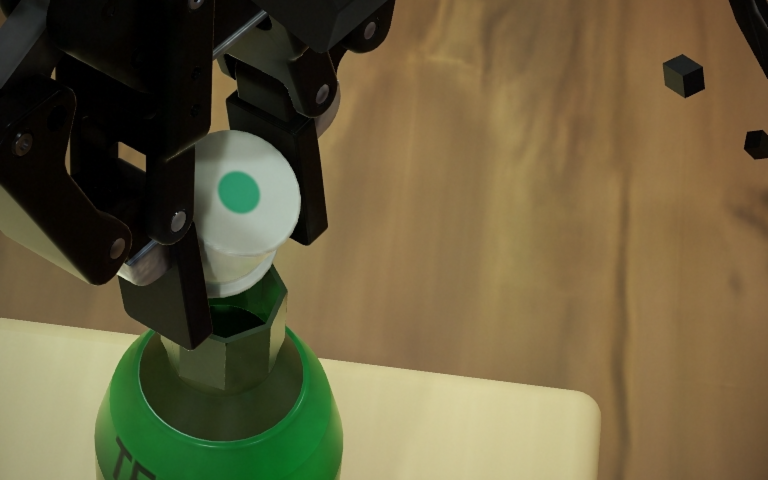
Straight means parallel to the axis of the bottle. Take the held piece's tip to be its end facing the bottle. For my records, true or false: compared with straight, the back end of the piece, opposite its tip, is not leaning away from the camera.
True
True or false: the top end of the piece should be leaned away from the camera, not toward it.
True
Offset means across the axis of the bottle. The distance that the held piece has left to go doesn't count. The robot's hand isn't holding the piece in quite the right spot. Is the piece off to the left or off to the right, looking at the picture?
It's off to the left.
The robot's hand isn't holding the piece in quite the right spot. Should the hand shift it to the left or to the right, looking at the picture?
It should shift it to the right.
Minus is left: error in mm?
-5.0 mm
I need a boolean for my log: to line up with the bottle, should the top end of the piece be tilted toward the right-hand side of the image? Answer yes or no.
no
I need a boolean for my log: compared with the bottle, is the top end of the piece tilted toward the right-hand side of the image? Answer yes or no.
yes
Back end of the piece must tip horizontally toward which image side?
Left
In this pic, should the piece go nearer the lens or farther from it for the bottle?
Nearer
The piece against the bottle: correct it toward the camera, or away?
toward the camera
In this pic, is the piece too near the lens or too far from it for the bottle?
Too far
